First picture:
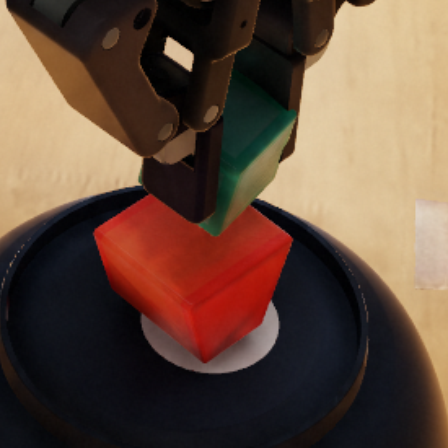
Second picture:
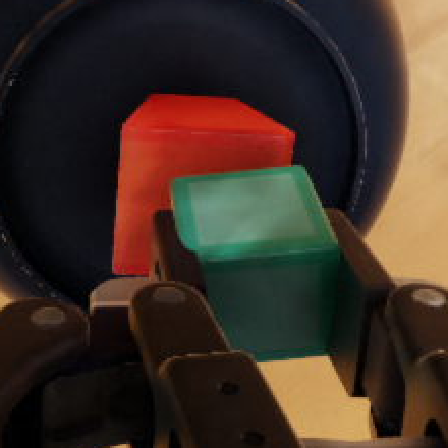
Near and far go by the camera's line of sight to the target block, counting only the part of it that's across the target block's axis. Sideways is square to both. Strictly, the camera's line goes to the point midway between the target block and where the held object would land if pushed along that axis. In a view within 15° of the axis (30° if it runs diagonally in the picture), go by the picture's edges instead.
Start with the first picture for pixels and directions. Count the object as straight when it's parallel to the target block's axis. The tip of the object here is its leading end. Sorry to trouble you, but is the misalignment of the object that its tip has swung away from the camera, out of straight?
Yes

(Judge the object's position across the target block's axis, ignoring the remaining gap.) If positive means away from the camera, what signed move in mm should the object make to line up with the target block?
-5.9 mm

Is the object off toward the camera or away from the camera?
away from the camera

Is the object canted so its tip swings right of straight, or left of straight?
Left

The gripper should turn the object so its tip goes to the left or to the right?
So the tip goes to the right.

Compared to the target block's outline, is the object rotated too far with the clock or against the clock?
against

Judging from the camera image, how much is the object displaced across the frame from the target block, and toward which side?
1.8 mm toward the right

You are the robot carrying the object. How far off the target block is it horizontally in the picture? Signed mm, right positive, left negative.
+1.8 mm
